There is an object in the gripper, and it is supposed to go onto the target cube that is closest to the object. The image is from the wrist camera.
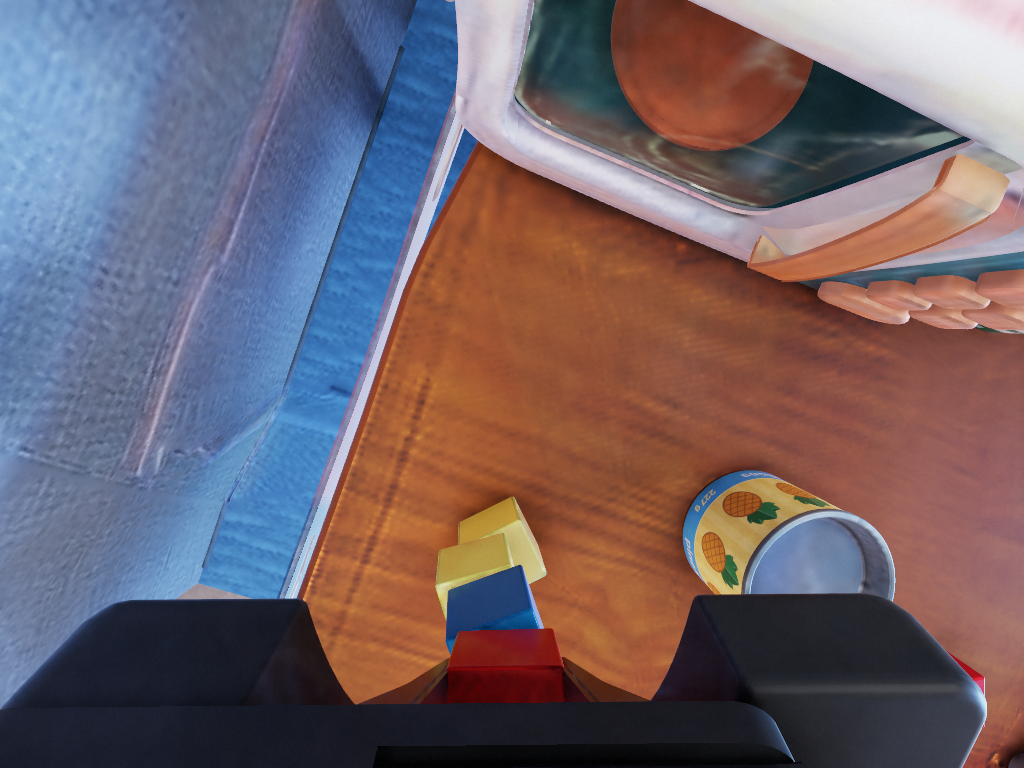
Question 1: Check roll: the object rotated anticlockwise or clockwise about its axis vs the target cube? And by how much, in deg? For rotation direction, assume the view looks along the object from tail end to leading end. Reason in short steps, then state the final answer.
Across its leading end, its midline runs from [456, 681] to [556, 679]
Matched to the target cube, that would run from [458, 698] to [553, 662]
So it's rolled about 18° clockwise
=> 18 deg clockwise
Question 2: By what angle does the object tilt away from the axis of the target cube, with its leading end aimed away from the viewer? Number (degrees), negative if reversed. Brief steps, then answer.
If it were straight, the object would be seen about 38° from end-on
It's seen about 22° from end-on
Its tail end leans 38 - 22 = 16° toward the viewer, so its leading end points away from the viewer
=> 16
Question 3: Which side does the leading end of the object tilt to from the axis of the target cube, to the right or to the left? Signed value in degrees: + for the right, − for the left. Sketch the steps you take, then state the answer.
Leading end at [506, 680]
10 mm back along its center line: [506, 695]
If it were straight, that would be at [509, 705]
The difference has a component of 2.1 px to the left
At about 3.59 px/mm, that's 2.1 / 3.59 = 0.6 mm
Its tail end leans asin(0.6 / 10) = 3° that way, so its leading end points to the right
=> 3
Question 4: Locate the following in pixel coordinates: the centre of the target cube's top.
[503, 664]
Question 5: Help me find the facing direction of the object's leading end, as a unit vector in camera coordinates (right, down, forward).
[-0.01, 0.14, 0.99]
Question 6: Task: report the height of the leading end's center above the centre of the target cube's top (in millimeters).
7.0
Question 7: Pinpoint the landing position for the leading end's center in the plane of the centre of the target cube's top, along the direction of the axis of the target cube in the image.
[504, 664]
